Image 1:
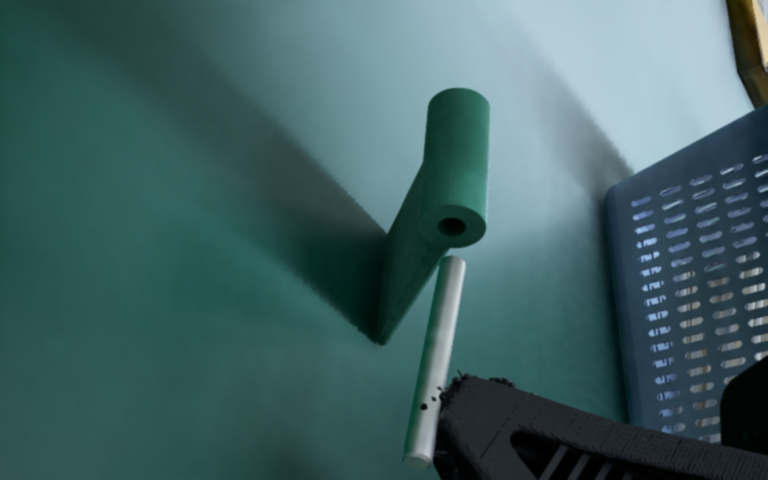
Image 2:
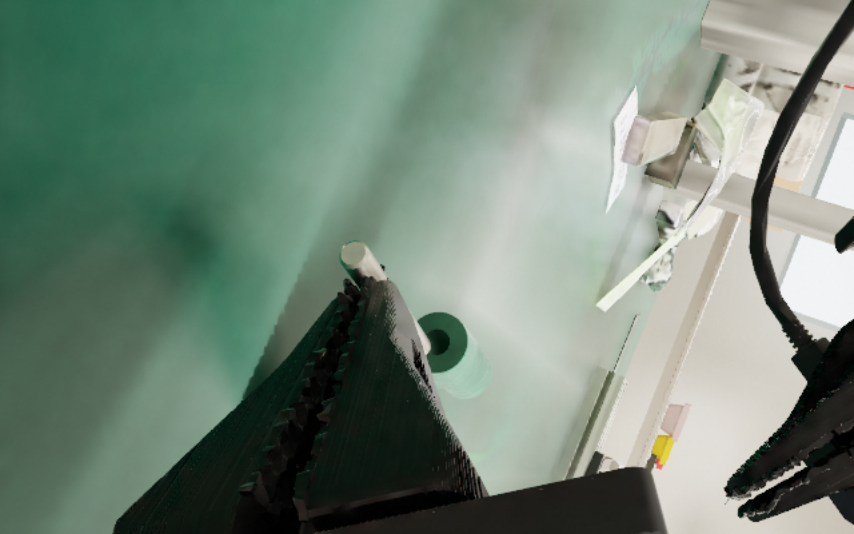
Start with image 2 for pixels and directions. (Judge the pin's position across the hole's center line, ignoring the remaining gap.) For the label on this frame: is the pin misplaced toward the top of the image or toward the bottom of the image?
Bottom

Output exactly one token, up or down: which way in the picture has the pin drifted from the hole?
down

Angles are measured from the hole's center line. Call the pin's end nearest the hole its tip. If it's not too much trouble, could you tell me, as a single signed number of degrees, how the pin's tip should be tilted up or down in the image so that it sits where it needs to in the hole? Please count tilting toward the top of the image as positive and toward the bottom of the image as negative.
+6.5°

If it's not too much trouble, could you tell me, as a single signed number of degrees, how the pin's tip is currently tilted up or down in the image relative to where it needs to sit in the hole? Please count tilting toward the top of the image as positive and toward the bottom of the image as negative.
-6.5°

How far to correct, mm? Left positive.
-3 mm

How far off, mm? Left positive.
3 mm

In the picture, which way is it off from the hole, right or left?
left
